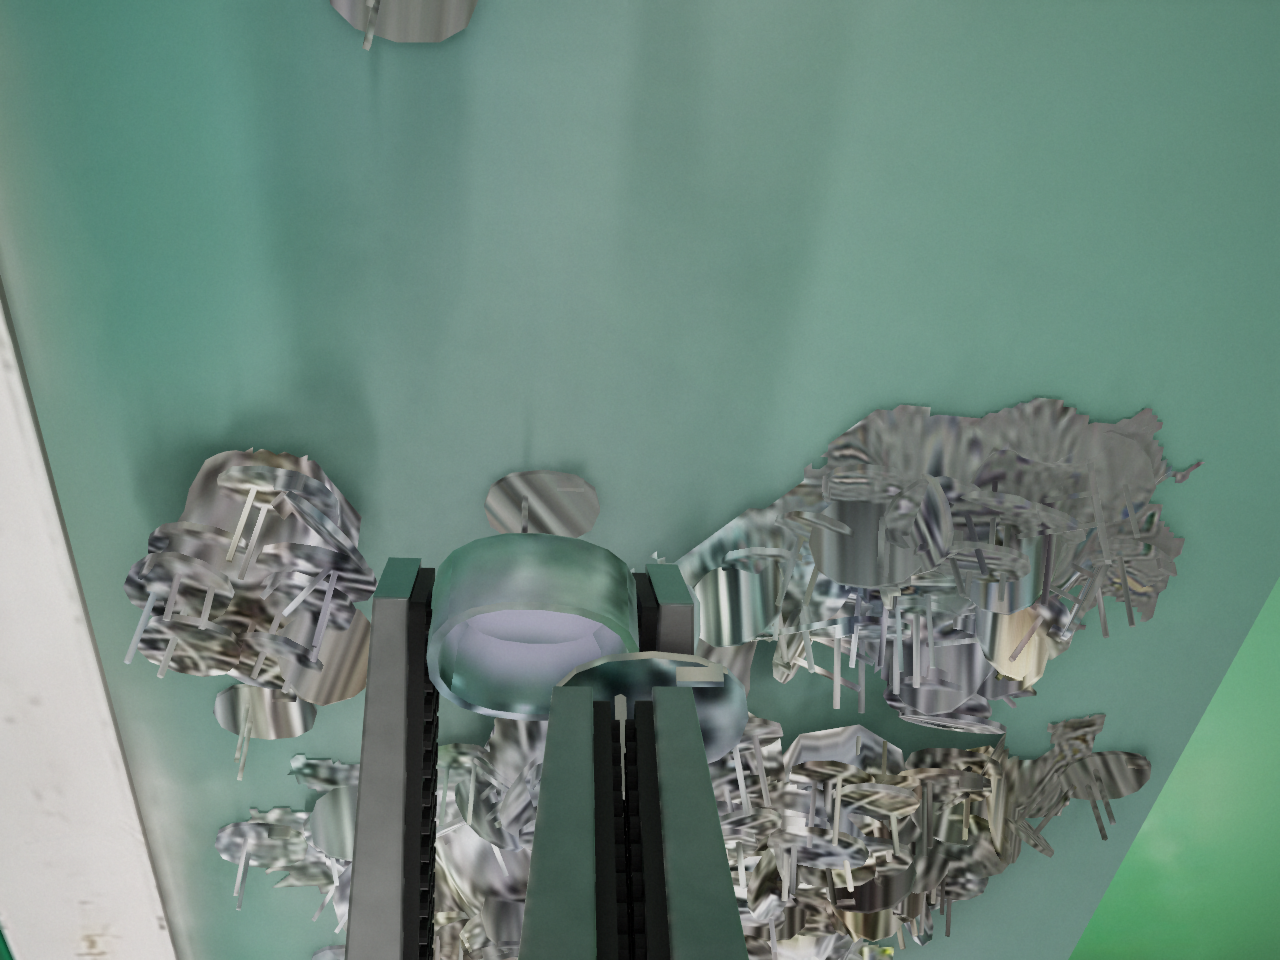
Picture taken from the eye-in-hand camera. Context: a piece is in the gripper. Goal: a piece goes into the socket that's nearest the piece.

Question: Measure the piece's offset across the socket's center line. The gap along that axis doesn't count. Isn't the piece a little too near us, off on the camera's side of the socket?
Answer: Yes
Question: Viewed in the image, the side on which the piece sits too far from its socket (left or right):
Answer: Right
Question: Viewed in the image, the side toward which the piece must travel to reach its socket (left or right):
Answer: Left
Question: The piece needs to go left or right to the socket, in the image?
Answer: Left
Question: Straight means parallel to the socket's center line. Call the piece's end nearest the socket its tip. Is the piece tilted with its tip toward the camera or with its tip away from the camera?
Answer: It's tilted 5° with its tip away from the camera.
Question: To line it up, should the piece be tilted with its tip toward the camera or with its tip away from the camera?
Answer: Tilt it 5° with its tip toward the camera.
